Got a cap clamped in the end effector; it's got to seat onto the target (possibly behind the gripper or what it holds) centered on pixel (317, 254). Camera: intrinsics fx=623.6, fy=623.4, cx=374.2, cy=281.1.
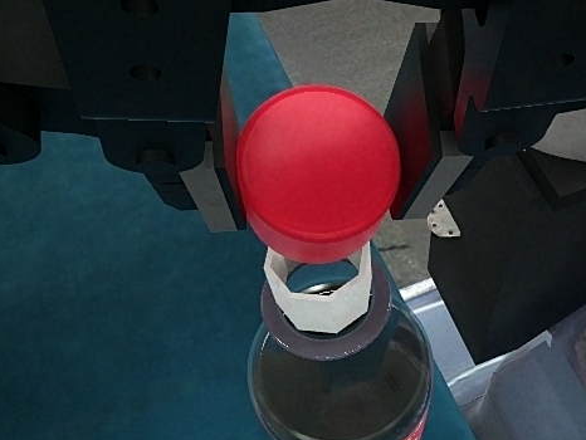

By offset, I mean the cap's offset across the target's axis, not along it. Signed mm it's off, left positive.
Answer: -2.2 mm
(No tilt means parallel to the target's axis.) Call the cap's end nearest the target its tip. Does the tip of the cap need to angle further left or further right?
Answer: Further right
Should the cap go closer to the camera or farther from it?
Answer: Closer
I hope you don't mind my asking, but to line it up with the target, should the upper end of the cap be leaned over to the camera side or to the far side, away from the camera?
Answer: Far side
